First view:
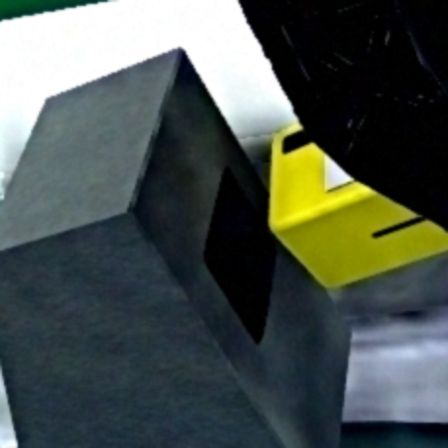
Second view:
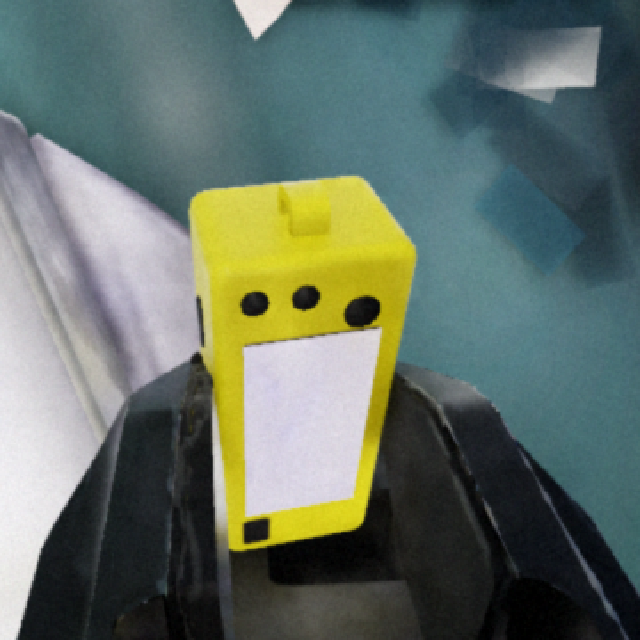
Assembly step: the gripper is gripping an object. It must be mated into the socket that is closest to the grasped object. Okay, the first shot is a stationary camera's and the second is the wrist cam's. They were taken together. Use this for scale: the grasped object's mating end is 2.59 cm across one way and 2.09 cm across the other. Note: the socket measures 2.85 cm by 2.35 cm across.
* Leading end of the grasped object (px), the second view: (283, 499)
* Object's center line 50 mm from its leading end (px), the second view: (294, 283)
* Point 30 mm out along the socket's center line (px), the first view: (408, 210)
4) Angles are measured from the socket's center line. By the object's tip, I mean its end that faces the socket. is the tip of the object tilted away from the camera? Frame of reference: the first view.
yes
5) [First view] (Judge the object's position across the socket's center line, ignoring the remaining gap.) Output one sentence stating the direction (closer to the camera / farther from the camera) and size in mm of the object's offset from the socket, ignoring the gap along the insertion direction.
The object is 9.8 mm farther from the camera.
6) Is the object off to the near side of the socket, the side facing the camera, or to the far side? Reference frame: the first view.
far
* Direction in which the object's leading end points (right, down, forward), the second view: [0.00, 0.73, 0.68]
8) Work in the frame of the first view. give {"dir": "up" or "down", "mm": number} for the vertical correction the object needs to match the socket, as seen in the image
{"dir": "down", "mm": 4.9}
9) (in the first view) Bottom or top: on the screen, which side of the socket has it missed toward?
top
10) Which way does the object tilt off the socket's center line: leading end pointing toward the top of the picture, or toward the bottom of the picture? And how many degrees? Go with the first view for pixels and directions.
Down, 6 degrees
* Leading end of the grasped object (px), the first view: (296, 212)
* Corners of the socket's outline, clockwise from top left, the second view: (262, 491), (394, 485), (424, 579), (270, 586)
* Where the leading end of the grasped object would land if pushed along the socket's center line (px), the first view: (254, 224)
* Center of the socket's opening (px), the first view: (242, 254)
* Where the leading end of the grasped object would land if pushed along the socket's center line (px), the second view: (282, 527)
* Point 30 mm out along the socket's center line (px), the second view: (350, 416)
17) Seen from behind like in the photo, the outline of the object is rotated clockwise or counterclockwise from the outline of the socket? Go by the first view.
counterclockwise
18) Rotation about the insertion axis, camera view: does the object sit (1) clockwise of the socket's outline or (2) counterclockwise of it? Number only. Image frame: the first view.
2
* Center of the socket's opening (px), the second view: (337, 532)
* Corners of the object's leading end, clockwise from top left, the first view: (269, 133), (325, 196), (324, 294), (264, 230)
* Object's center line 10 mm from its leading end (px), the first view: (346, 193)
